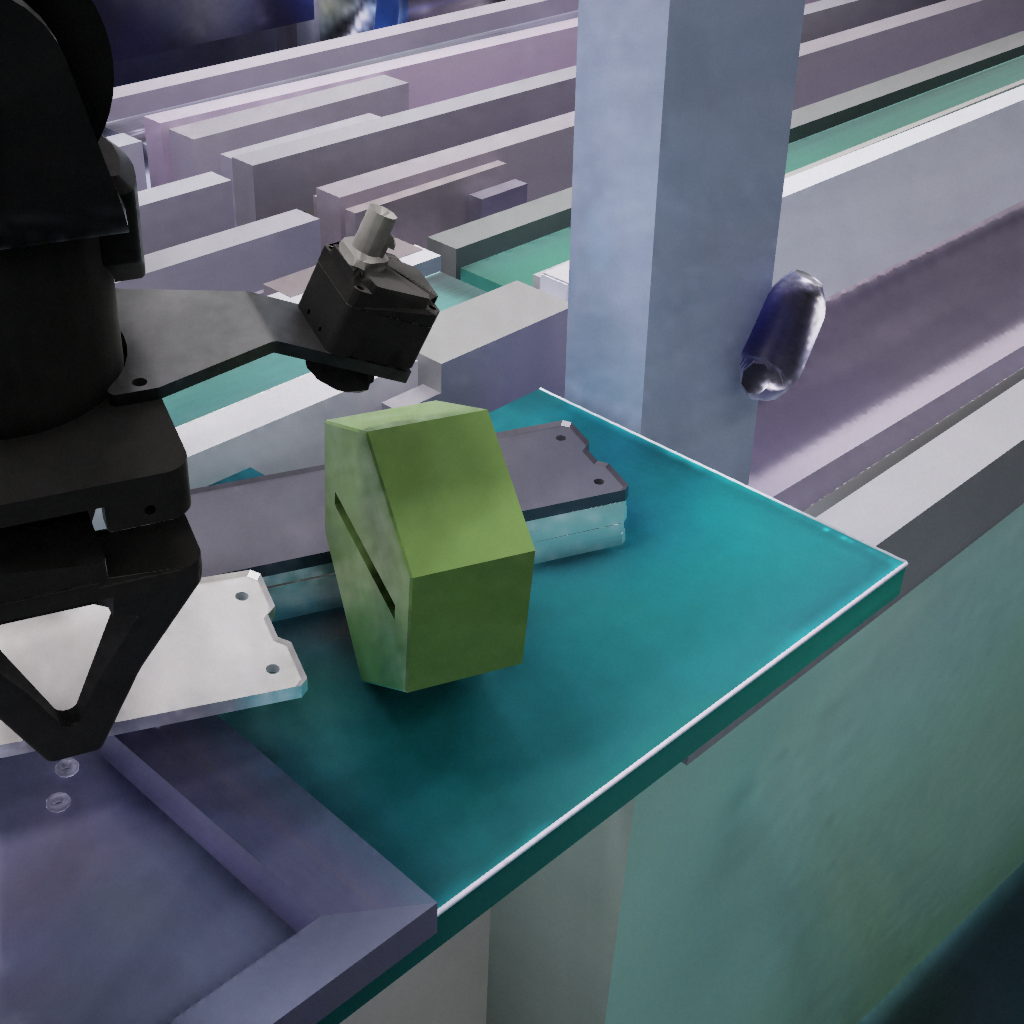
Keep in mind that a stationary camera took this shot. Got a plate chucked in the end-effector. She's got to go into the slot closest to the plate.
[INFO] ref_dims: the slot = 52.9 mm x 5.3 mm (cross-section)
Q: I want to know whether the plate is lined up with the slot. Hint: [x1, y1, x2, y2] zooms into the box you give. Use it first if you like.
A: [0, 400, 520, 920]
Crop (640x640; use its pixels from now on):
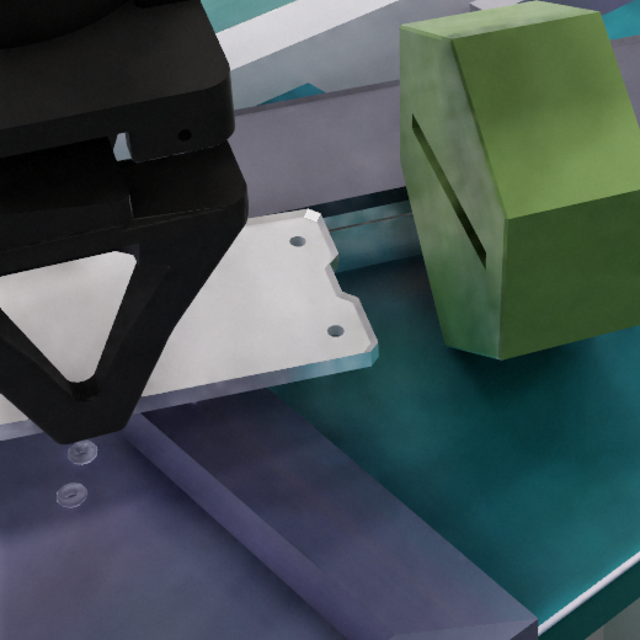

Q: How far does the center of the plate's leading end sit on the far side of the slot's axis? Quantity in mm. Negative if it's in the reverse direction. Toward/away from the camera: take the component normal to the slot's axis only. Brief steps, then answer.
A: Leading end at [349, 281], slot at [447, 187]
Gap along the axis ≈ 23.6 mm
Pushed straight in, it lands at [444, 260]
Its miss has a component of 18.7 px away from the camera
Scale that way ≈ 1.05 px/mm
Offset = 18.7 / 1.05 = 17.8 mm
Final answer: 17.8

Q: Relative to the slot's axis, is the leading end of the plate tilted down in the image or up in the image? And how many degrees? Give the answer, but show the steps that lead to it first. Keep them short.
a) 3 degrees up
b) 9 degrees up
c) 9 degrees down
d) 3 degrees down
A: Leading end at [349, 281]
50 mm back along its center line: [133, 320]
If it were straight, that would be at [134, 331]
The difference has a component of 10.8 px up in the image
At about 4.43 px/mm, that's 10.8 / 4.43 = 2.4 mm
Its back end leans asin(2.4 / 50) = 3° that way, so its leading end points down in the image
Final answer: d

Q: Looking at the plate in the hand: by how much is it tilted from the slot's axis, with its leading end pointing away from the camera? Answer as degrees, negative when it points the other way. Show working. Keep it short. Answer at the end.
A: If it were straight, the plate would be seen about 79° from end-on
It's seen about 76° from end-on
Its back end leans 79 - 76 = 3° towards the camera, so its leading end points away from the camera
Final answer: 3
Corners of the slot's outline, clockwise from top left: [411, 111], [486, 253], [485, 270], [411, 128]
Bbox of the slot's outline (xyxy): [411, 111, 486, 270]
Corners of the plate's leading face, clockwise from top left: [319, 208], [381, 345], [380, 359], [319, 222]
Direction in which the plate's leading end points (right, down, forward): [0.90, -0.14, 0.40]
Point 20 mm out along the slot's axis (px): [363, 205]
